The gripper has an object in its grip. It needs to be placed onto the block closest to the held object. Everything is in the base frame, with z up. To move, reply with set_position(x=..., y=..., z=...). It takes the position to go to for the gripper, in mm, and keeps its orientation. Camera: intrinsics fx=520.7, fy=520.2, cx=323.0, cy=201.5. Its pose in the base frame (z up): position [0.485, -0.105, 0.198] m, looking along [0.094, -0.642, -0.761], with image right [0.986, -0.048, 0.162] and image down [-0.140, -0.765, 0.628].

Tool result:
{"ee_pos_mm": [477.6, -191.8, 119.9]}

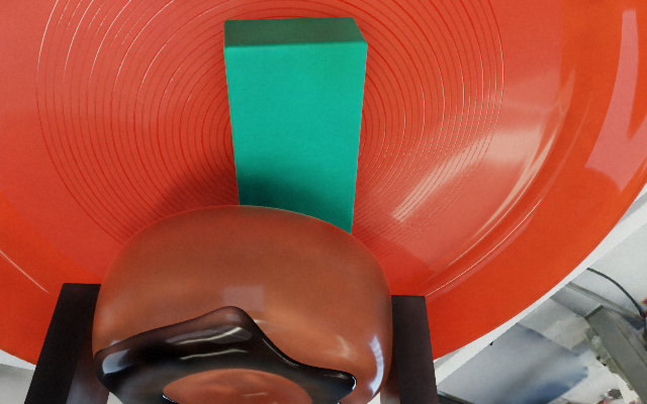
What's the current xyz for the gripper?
[477.6, -191.8, 119.9]
